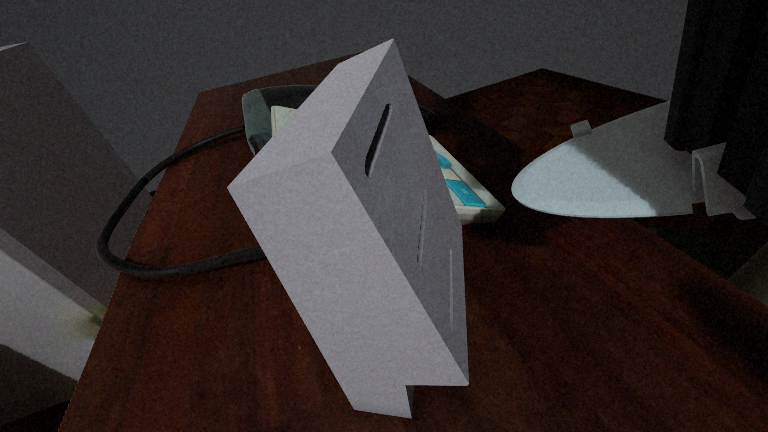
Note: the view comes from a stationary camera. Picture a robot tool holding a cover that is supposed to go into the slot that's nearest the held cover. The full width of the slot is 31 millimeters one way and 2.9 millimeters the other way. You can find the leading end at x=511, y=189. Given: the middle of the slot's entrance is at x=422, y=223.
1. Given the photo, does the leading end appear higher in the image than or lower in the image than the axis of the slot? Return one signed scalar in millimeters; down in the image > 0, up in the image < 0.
-3.8

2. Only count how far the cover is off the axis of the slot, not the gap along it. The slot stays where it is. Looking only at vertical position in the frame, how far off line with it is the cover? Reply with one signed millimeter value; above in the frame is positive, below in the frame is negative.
+3.8 mm

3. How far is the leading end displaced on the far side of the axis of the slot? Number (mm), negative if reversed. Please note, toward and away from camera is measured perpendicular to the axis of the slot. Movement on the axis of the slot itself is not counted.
2.4

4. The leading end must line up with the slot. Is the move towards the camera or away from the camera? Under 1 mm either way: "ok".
Towards

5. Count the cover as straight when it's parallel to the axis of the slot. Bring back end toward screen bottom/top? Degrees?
Toward screen bottom, 2°

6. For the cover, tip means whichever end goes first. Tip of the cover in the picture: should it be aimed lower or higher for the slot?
higher

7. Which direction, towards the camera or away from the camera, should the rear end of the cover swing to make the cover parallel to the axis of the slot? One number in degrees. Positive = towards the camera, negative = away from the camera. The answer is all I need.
-10

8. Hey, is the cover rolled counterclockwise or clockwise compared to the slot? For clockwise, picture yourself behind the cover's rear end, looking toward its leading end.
Clockwise
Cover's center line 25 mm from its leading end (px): x=643, y=155
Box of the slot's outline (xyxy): [417, 189, 427, 271]
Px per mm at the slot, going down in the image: 3.8
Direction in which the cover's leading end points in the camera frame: [-0.81, 0.22, 0.54]
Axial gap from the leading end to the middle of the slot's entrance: 22.8 mm
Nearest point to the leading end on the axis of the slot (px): x=515, y=205
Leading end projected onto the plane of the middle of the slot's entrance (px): x=422, y=209
